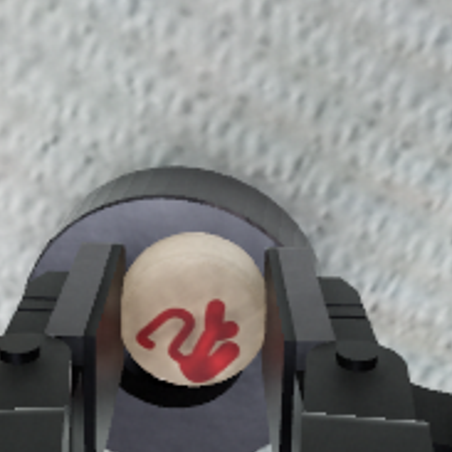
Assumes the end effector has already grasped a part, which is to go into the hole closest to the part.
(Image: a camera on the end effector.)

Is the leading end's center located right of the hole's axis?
Yes

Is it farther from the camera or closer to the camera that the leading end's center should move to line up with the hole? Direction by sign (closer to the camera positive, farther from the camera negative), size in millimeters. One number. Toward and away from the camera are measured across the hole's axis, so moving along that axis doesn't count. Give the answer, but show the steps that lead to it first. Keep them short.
Leading end at [194, 293], hole at [170, 340]
Gap along the axis ≈ 7.4 mm
Pushed straight in, it lands at [200, 273]
Its miss has a component of 72.5 px closer to the camera
Scale that way ≈ 4.88 px/mm
Offset = 72.5 / 4.88 = 14.9 mm
Answer: -14.9

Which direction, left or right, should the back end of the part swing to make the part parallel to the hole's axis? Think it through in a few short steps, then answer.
Leading end at [194, 293]
10 mm back along its center line: [193, 323]
If it were straight, that would be at [186, 322]
The difference has a component of 7.1 px right
At about 6.21 px/mm, that's 7.1 / 6.21 = 1.1 mm
Its back end leans asin(1.1 / 10) = 6° that way, so its leading end points left
Answer: Left

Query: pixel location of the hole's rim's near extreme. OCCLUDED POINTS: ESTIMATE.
[190, 272]

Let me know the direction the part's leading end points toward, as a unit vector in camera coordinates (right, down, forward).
[0.00, -0.33, 0.94]

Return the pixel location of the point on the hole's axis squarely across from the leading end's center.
[163, 361]
